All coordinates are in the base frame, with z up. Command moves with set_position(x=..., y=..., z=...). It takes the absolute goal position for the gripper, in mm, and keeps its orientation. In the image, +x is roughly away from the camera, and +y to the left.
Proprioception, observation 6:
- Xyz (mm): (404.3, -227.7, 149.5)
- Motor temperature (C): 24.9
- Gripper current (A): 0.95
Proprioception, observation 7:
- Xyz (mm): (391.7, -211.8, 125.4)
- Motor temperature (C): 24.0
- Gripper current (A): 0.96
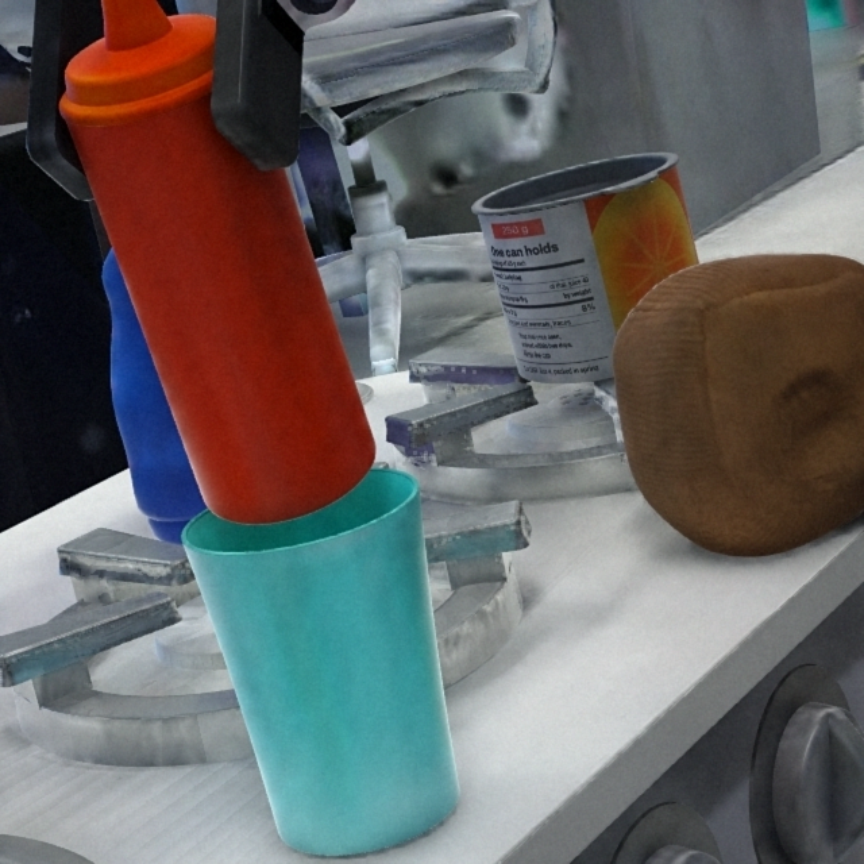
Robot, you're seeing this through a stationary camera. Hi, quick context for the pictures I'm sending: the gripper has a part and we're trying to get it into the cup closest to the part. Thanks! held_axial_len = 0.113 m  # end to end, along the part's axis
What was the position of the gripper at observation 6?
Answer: (404.3, -227.7, 149.5)
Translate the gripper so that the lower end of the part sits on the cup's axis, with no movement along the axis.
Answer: set_position(x=391.8, y=-212.0, z=125.4)
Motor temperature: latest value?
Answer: 24.0 C
